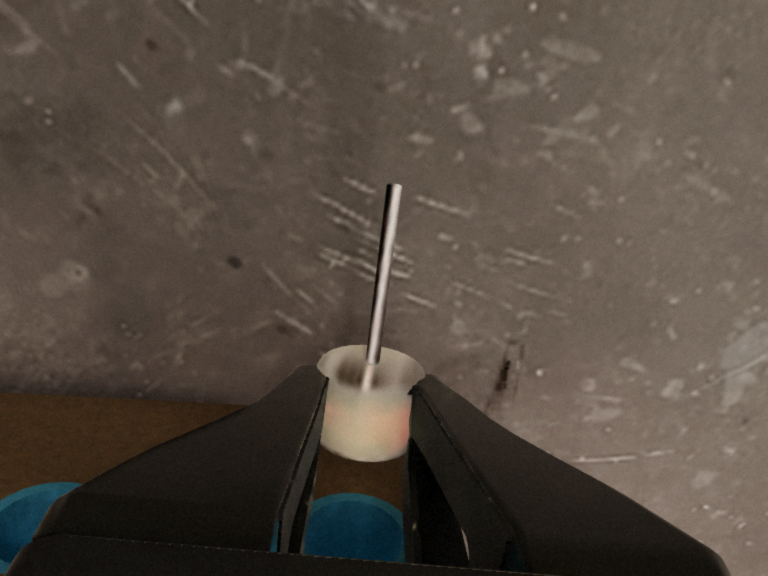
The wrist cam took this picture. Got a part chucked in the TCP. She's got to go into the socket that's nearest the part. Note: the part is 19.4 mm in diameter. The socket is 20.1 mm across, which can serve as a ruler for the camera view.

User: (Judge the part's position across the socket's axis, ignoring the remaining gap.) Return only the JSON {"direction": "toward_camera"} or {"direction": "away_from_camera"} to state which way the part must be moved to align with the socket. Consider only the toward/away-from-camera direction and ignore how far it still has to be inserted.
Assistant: {"direction": "away_from_camera"}
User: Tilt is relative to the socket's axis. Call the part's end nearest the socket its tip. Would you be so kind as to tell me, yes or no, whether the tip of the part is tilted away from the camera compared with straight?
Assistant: No
